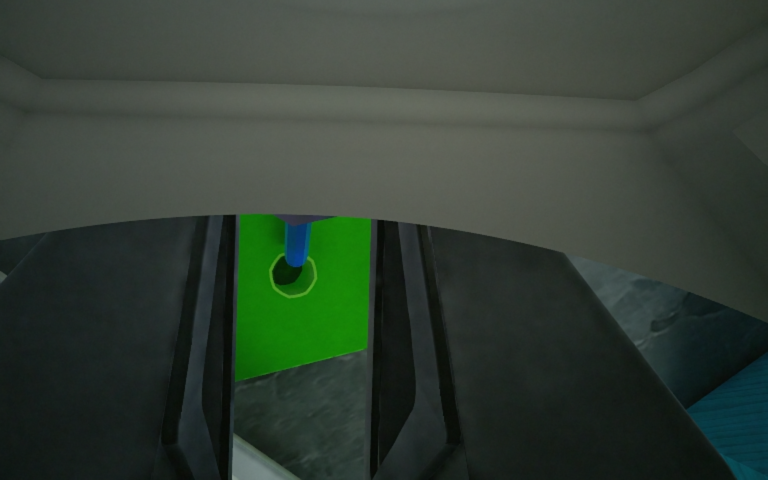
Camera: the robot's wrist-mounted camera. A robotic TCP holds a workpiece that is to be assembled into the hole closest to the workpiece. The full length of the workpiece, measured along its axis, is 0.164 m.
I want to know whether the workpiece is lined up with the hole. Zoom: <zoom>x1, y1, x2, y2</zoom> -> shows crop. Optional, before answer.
<zoom>190, 180, 350, 340</zoom>
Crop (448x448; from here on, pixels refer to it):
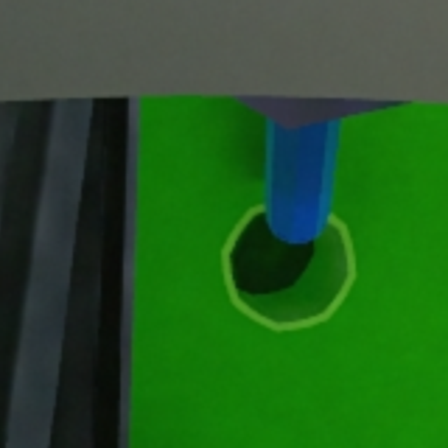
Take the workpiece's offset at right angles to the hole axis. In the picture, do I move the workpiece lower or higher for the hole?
Move it lower in the picture.
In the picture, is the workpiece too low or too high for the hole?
It's too high in the picture.
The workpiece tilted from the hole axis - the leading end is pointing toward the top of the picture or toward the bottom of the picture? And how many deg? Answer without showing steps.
22° down
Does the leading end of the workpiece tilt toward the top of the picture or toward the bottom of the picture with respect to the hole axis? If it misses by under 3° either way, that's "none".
Down
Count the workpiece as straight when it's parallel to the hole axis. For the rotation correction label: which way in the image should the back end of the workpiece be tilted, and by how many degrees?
Right, 5°
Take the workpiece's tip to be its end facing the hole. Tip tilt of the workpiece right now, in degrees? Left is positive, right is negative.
-5°
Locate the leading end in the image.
(296, 221)
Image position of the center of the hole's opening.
(289, 264)
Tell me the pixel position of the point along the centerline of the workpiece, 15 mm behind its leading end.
(300, 160)
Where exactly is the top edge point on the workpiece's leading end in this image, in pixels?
(295, 194)
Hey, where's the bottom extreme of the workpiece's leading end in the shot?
(296, 248)
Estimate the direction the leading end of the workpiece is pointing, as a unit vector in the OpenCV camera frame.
[-0.13, 0.33, 0.94]
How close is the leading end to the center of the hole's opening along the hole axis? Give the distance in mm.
Can't tell exactly when looking along the axis: probably 0 to 19 mm. A side view would help.
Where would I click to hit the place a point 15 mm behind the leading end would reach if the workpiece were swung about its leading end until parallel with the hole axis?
(321, 236)
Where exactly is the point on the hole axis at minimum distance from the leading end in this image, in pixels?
(295, 268)
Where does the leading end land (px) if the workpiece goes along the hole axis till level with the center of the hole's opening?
(290, 217)
